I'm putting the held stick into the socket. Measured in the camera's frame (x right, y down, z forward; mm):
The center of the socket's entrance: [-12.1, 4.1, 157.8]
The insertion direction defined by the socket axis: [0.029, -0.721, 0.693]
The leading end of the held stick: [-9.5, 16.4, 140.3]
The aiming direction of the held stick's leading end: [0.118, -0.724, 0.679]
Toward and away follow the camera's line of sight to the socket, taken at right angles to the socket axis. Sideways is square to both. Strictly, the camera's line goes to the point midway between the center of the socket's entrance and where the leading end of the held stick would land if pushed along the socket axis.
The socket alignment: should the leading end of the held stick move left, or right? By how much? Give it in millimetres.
left, 2.6 mm
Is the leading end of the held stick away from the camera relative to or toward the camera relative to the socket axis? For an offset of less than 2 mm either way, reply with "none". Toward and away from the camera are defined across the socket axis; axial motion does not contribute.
toward
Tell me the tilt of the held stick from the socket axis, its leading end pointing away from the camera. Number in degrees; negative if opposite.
-1
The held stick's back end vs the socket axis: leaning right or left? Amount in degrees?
left, 5 deg
